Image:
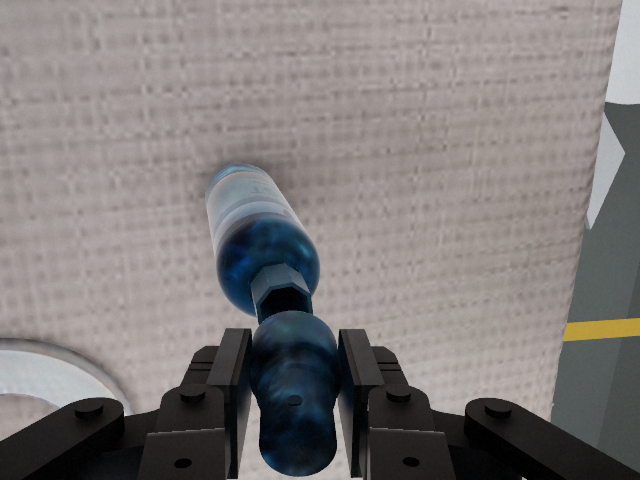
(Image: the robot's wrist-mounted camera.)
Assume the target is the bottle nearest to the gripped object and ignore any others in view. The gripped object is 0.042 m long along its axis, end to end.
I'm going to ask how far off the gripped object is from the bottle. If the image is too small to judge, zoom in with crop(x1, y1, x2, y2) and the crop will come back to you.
crop(170, 180, 470, 480)
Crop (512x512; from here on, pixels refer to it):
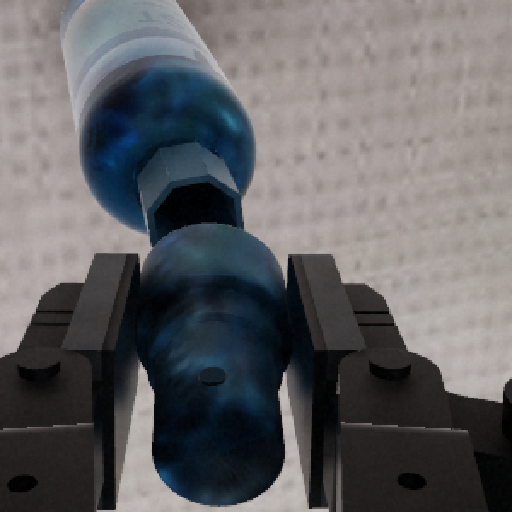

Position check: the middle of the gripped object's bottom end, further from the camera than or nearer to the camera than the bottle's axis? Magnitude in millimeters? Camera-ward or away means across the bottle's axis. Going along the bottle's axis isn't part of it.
Further, 2.1 mm

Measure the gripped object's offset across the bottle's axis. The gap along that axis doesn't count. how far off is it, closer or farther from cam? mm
farther, 2.1 mm

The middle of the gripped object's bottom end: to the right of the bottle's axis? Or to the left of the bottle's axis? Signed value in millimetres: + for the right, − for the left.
-1.1

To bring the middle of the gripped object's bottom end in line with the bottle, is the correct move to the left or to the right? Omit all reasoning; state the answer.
Right

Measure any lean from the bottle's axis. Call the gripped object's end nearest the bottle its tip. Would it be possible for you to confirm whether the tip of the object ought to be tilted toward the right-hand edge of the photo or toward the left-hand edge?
It ought to be tilted toward the left-hand edge.

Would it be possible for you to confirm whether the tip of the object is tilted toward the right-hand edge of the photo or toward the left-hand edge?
It is tilted toward the right-hand edge.

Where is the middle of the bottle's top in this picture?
(196, 222)

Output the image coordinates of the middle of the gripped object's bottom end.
(212, 284)

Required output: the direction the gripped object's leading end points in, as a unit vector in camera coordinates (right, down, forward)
[-0.03, -0.35, 0.94]

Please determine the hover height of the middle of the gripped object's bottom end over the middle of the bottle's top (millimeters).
19.1 mm

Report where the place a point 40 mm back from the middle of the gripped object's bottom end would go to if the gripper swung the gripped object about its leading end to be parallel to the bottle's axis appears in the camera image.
(267, 436)
